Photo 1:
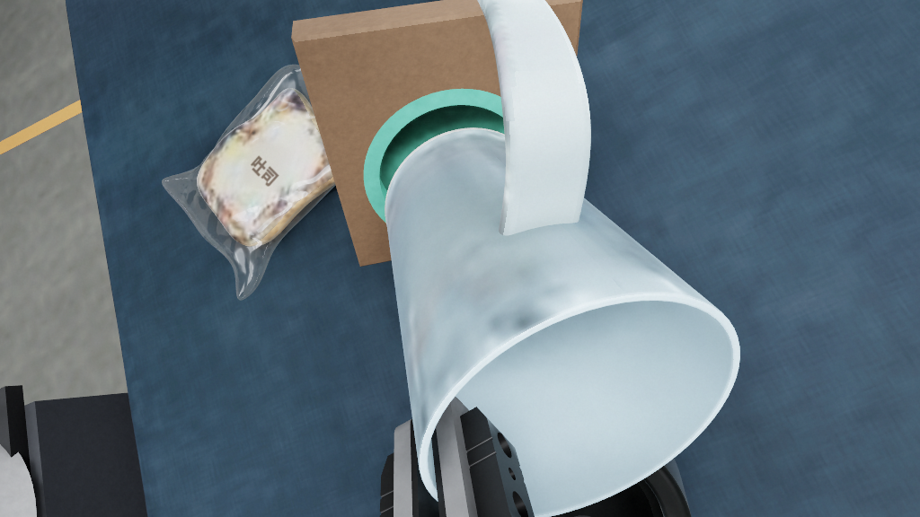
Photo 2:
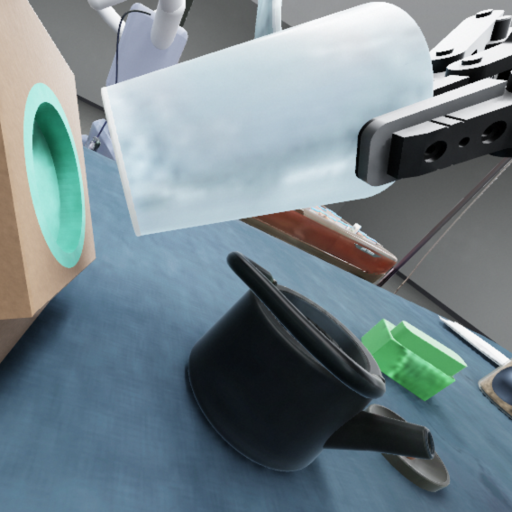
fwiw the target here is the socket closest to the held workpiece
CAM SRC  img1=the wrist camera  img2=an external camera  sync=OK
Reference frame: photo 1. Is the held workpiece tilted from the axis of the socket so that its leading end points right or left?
left

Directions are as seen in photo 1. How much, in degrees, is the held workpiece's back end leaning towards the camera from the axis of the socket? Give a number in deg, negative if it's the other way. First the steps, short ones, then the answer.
If it were straight, the held workpiece would be seen about 40° from end-on
It's seen about 33° from end-on
Its back end leans 40 - 33 = 7° closer to the camera, so its leading end points farther from the camera
Final answer: 7

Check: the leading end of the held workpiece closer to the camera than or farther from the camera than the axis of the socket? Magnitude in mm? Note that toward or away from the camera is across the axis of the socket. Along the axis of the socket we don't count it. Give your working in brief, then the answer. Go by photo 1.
Photo 1: leading end at (464, 204), socket at (454, 174)
Photo 2: leading end at (119, 167), socket at (63, 182)
Let g be the gap along the axis, d the offset away from photo 1's camera, and s the offset to the right in photo 1
s ≈ 0.0 mm
In photo 1 it looks 12.4 mm out along the axis: 0.59 g + 0.81 d = 12.4
In photo 2 it looks 25.3 mm out along the axis: 0.96 g + 0.03 d + 0.28 s = 25.3
Solving: g = 26.5 mm, d = -4.0 mm
Final answer: closer, 4.0 mm
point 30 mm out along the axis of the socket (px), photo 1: (469, 217)
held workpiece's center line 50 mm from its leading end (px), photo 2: (229, 141)
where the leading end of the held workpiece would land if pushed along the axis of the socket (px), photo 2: (61, 173)
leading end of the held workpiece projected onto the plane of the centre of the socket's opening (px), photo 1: (451, 167)

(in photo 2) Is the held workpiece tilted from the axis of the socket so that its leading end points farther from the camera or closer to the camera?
closer

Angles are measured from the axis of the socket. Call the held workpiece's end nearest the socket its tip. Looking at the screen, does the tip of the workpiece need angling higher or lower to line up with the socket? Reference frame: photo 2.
Higher

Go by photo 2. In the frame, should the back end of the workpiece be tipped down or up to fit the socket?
down
